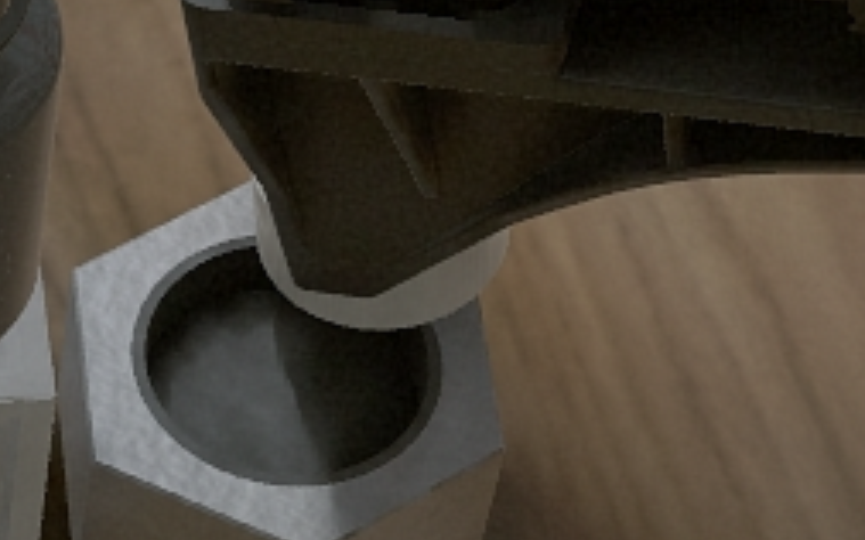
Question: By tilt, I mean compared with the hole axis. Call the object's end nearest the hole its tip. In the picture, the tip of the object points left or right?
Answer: right
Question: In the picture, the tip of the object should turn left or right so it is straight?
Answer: left
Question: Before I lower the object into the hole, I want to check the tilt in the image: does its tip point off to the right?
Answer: Yes
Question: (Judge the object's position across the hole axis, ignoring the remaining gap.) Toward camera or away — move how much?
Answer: 20.4 mm toward the camera.
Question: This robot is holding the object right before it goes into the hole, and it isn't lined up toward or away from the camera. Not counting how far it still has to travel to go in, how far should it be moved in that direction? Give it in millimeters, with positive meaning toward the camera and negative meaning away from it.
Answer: +20.4 mm
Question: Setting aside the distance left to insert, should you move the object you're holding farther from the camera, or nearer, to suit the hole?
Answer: Nearer
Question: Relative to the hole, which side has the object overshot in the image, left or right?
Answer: Right
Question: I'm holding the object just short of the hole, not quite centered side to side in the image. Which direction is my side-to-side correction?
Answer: Leftward.
